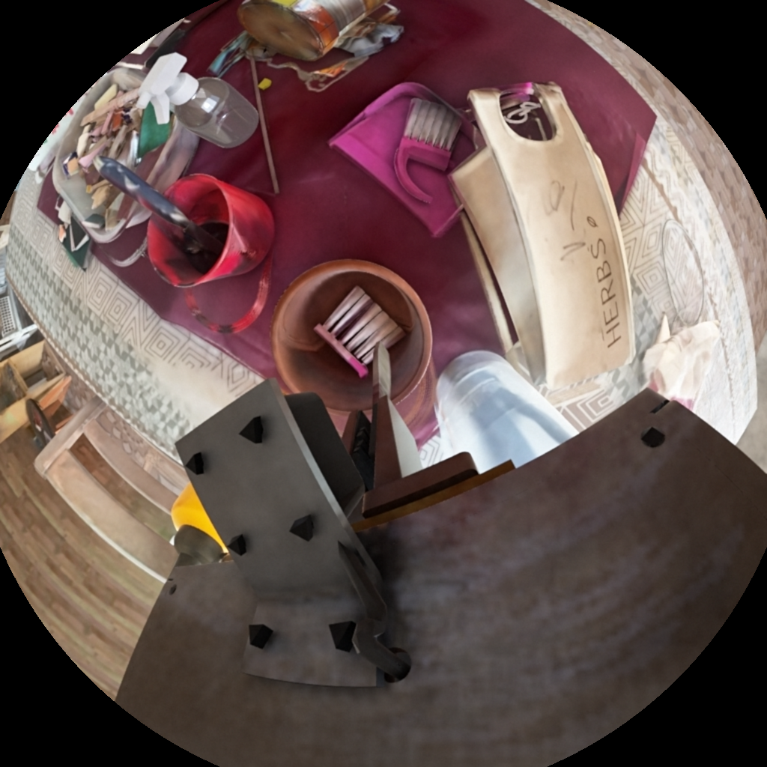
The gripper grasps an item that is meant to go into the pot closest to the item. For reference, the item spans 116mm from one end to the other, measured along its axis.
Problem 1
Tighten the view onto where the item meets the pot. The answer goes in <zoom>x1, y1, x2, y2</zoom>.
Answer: <zoom>100, 180, 510, 590</zoom>
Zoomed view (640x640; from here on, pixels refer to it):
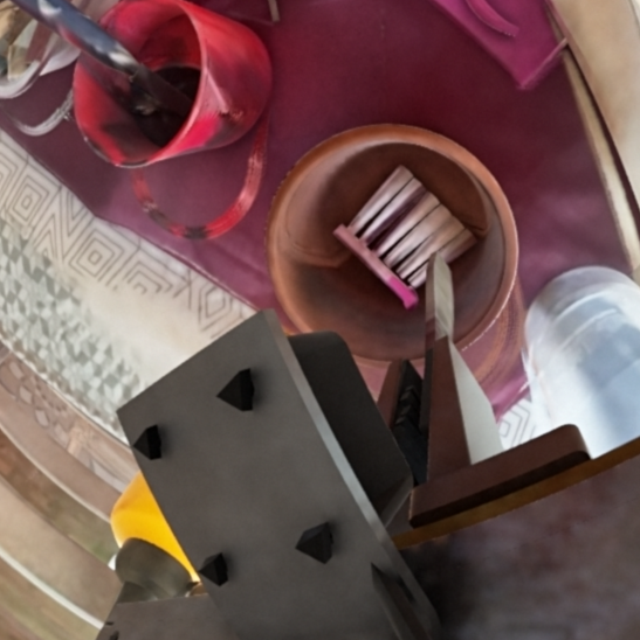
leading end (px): (440, 262)
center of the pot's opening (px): (386, 257)
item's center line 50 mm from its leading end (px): (440, 311)
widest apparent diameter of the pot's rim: 232 px
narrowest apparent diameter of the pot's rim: 220 px
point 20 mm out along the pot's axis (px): (379, 270)
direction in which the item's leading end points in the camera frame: [0.00, -0.47, 0.88]
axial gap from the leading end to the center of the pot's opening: 6 mm
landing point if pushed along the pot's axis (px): (441, 259)
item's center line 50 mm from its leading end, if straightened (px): (437, 303)
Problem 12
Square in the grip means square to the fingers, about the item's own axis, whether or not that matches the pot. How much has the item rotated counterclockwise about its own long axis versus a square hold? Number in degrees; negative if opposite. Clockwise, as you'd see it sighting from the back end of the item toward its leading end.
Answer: 1
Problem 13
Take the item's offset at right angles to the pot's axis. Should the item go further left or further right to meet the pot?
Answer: left
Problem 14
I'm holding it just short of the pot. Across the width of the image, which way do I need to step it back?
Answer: To the left.
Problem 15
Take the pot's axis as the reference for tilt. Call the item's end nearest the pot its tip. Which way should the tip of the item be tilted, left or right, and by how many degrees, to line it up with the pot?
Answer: Right, 2 degrees
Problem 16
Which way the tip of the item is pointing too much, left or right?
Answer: It points too much to the left.
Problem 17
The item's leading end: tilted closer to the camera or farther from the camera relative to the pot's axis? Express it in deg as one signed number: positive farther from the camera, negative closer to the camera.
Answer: -3
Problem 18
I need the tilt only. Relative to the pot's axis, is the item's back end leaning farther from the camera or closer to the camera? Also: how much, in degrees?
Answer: farther, 3°
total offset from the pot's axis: 26 mm
